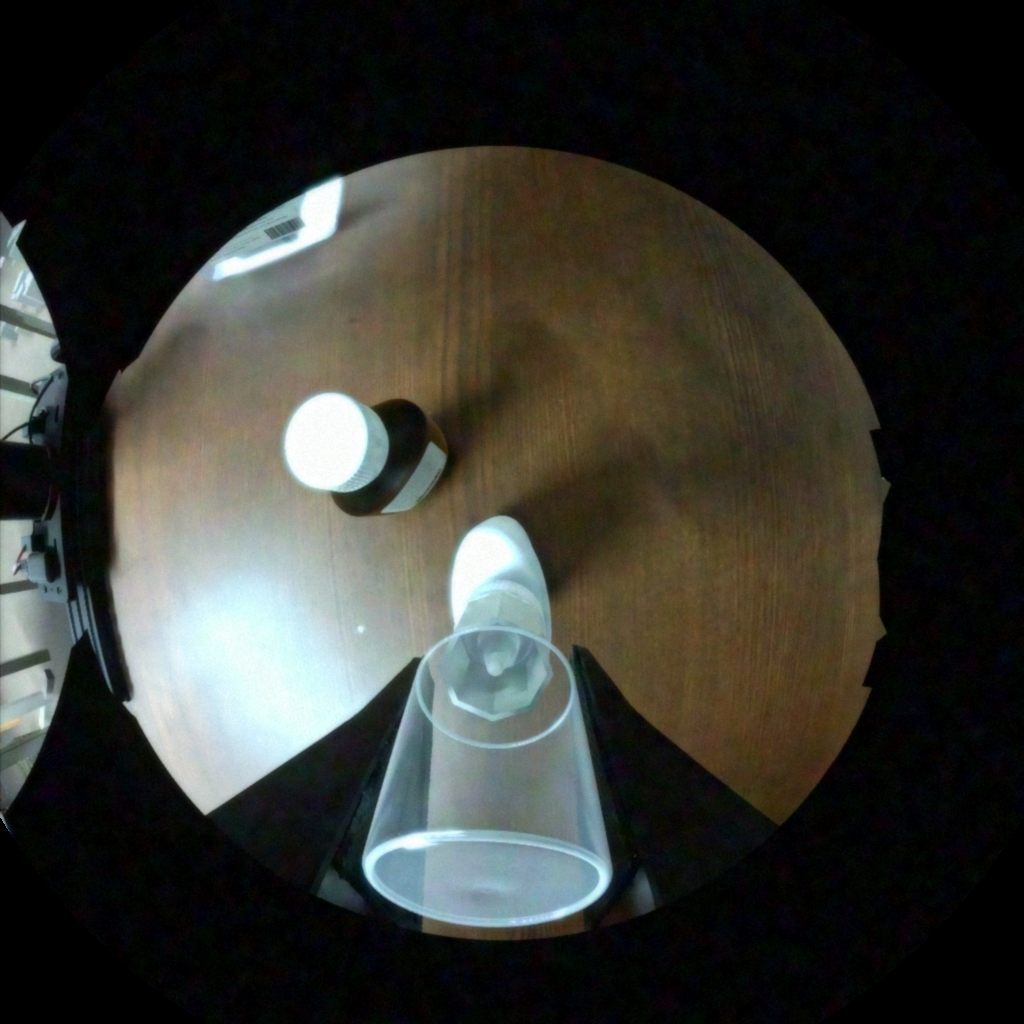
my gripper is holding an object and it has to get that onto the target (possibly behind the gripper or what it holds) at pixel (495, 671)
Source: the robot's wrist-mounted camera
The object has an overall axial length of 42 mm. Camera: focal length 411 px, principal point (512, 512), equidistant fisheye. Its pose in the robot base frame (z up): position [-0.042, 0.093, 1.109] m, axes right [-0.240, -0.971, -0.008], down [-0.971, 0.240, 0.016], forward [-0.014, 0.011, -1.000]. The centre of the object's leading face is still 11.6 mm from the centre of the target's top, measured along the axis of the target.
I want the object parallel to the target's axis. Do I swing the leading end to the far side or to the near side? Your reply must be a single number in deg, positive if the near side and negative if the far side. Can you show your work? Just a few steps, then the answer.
If it were straight, the object would be seen about 26° from end-on
It's seen about 39° from end-on
Its tail end leans 39 - 26 = 13° to the far side, so its leading end points to the near side
So: -13

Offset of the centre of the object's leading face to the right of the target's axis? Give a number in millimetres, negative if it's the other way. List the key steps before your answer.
Leading end at (495, 692), target at (495, 671)
Gap along the axis ≈ 11.6 mm
Pushed straight on, it lands at (497, 669)
Its miss has a component of 2.5 px right
Scale that way ≈ 4.56 px/mm
Offset = 2.5 / 4.56 = 0.5 mm
So: 0.5

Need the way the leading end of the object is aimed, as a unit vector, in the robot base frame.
[0.22, -0.04, -0.97]

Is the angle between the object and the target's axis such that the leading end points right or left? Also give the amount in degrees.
2° left

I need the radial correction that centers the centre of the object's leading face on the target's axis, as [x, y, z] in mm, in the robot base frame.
[-0.2, 0.7, 0.0]

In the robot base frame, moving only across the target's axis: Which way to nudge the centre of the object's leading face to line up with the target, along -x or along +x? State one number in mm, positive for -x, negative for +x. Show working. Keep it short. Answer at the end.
Move right ≈ -0.6 mm, along [-0.35, -0.94, 0.00]
Move to the far side ≈ 0.4 mm, along [-0.94, 0.35, 0.00]
x: -0.6 × -0.35 + 0.4 × -0.94 = -0.2 mm
So: 0.2

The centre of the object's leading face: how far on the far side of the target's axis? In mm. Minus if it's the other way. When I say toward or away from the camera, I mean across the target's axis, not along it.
-0.4
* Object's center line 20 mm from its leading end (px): (491, 769)
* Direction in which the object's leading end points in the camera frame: [-0.01, -0.24, 0.97]
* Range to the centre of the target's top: 9.3 cm
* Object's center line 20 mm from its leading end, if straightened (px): (489, 748)
